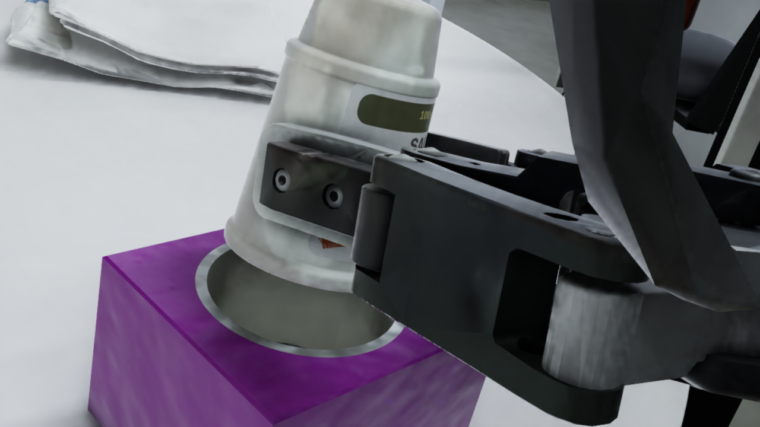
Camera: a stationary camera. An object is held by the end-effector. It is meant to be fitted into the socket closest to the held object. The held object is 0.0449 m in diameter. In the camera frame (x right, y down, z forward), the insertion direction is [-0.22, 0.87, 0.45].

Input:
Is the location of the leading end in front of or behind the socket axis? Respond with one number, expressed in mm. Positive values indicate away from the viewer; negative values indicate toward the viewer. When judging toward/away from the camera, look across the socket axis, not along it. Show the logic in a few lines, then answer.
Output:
Leading end at (310, 257), socket at (303, 290)
Gap along the axis ≈ 9.7 mm
Pushed straight in, it lands at (303, 289)
Its miss has a component of 0.6 px away from the viewer
Scale that way ≈ 2.09 px/mm
Offset = 0.6 / 2.09 = 0.3 mm
So: 0.3

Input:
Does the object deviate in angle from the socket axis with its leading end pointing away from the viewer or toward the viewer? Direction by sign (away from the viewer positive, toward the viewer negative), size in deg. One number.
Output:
-12

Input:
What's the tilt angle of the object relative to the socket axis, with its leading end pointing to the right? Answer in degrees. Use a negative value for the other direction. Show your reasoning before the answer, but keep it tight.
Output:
Leading end at (310, 257)
50 mm back along its center line: (360, 65)
If it were straight, that would be at (350, 72)
The difference has a component of 8.3 px to the right
At about 4.28 px/mm, that's 8.3 / 4.28 = 1.9 mm
Its top leans asin(1.9 / 50) = 2° that way, so its leading end points to the left
So: -2

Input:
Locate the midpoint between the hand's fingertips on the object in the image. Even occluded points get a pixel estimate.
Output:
(321, 169)

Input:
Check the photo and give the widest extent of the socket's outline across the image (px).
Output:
193 px

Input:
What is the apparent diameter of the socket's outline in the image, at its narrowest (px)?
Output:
104 px

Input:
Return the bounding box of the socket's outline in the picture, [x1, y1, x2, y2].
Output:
[207, 240, 397, 349]

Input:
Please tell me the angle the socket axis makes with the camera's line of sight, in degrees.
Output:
58°

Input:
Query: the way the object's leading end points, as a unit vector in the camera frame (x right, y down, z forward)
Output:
[-0.26, 0.93, 0.24]

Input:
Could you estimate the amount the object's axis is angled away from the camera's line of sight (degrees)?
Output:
72°

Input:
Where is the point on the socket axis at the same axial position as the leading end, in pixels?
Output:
(310, 258)

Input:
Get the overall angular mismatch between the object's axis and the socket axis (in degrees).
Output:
13°
